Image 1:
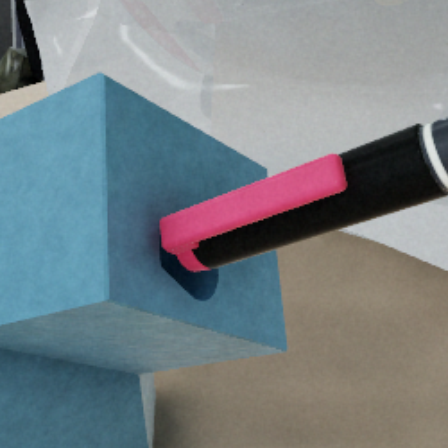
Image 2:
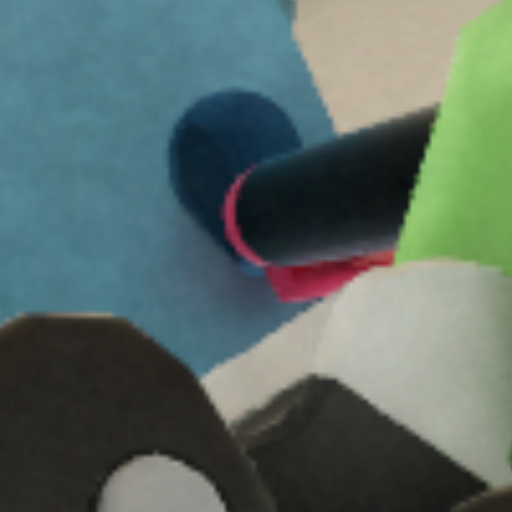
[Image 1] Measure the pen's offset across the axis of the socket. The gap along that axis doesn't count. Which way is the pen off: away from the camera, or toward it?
toward
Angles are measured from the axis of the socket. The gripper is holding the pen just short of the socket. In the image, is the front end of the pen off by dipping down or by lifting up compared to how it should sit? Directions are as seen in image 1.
down
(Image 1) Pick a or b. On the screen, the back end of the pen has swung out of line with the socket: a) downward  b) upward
b
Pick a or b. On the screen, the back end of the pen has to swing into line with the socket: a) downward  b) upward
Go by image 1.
a
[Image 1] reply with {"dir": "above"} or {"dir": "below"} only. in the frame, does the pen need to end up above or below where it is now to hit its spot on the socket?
{"dir": "below"}
